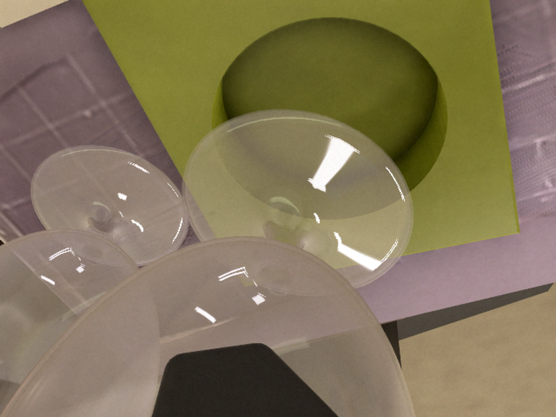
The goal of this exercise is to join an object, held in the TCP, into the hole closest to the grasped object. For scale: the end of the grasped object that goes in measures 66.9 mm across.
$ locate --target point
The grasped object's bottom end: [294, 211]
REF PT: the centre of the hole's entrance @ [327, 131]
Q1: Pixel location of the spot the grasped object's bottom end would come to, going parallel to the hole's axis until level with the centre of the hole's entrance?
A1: [298, 157]
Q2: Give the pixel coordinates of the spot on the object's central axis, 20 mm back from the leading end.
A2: [279, 258]
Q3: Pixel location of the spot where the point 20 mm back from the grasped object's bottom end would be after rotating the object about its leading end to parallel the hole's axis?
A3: [290, 261]
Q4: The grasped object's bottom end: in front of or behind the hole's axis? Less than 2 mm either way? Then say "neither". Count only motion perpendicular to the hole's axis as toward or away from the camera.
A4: Behind
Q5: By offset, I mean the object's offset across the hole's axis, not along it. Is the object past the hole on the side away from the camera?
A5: Yes
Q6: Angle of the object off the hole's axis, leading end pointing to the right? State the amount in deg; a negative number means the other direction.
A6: 8
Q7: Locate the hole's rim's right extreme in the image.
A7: [445, 136]
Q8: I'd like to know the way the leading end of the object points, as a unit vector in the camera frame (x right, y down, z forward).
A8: [0.21, -0.61, 0.77]
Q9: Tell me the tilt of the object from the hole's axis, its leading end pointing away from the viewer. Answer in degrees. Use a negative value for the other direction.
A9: 1
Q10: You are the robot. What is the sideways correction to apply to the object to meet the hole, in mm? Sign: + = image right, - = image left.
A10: +9 mm
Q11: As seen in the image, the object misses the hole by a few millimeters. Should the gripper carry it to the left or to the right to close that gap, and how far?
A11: To the right, 9 mm
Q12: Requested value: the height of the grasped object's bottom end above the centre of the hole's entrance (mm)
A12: 27
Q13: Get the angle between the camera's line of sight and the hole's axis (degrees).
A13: 32
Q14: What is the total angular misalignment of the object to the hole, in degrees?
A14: 8
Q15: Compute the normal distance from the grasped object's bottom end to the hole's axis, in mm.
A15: 14
